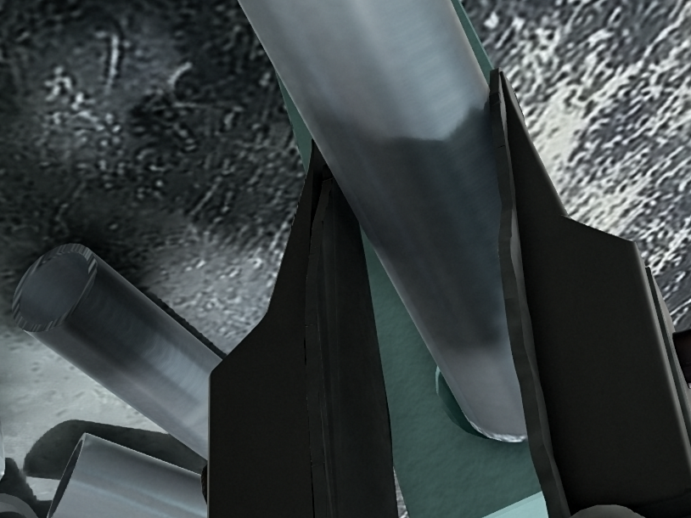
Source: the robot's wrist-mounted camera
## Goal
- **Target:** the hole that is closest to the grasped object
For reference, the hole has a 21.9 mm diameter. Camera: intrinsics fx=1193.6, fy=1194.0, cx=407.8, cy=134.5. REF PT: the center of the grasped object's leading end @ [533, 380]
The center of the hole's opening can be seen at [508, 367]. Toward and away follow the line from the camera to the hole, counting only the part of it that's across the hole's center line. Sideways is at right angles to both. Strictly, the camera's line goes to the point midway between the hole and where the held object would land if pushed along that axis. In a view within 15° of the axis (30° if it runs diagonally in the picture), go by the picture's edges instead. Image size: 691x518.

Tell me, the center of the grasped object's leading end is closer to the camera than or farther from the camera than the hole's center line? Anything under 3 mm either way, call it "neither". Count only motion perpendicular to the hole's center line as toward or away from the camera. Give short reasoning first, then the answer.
Leading end at [533, 380], hole at [508, 367]
Gap along the axis ≈ 2.9 mm
Pushed straight in, it lands at [538, 389]
Its miss has a component of 34.4 px closer to the camera
Scale that way ≈ 6.17 px/mm
Offset = 34.4 / 6.17 = 5.6 mm
So: closer
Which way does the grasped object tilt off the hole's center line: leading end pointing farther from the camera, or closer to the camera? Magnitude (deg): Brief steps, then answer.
If it were straight, the grasped object would be seen about 32° from end-on
It's seen about 47° from end-on
Its rear end leans 47 - 32 = 15° farther from the camera, so its leading end points closer to the camera
So: closer, 15 degrees
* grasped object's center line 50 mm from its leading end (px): [391, 92]
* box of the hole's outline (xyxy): [435, 301, 584, 440]
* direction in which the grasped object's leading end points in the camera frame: [0.38, 0.77, 0.51]
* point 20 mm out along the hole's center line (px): [465, 294]
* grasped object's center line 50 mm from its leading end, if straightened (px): [410, 162]
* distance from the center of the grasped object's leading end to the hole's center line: 6.0 mm
